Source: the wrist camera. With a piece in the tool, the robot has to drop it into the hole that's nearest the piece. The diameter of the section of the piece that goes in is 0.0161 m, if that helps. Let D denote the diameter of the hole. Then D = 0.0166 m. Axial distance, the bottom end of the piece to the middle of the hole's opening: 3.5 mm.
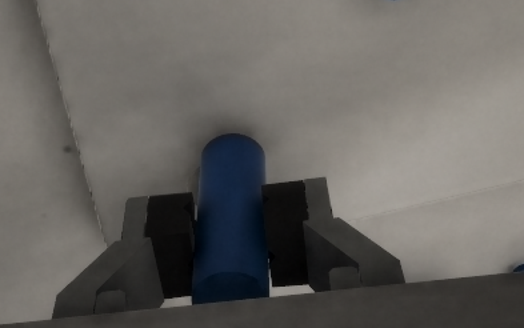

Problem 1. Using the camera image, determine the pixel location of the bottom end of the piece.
[233, 159]
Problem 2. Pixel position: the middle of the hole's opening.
[219, 185]
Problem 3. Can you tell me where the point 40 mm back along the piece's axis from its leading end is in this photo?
[231, 267]
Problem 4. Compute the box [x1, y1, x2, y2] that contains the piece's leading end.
[201, 132, 265, 184]
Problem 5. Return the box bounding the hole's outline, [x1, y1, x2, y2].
[187, 159, 251, 209]
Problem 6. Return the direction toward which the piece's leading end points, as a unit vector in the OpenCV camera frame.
[0.01, -0.58, 0.82]
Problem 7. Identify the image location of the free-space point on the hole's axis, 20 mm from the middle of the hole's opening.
[235, 237]
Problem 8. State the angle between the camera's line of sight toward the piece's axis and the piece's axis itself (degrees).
35°
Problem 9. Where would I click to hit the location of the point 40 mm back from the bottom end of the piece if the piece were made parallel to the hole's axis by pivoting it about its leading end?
[271, 271]
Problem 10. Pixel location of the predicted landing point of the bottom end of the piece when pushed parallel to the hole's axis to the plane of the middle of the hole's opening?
[230, 150]
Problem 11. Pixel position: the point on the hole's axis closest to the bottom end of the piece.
[221, 193]
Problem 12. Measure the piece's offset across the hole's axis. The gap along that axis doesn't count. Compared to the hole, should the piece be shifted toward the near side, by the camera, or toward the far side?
Toward the far side, 9.7 mm.
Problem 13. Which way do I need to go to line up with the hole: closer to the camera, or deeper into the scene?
Deeper into the scene.
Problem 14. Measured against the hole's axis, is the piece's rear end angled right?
no
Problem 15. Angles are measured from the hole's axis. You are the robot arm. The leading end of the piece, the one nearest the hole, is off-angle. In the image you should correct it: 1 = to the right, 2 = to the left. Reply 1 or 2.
2
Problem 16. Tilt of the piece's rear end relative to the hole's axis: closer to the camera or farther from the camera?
closer
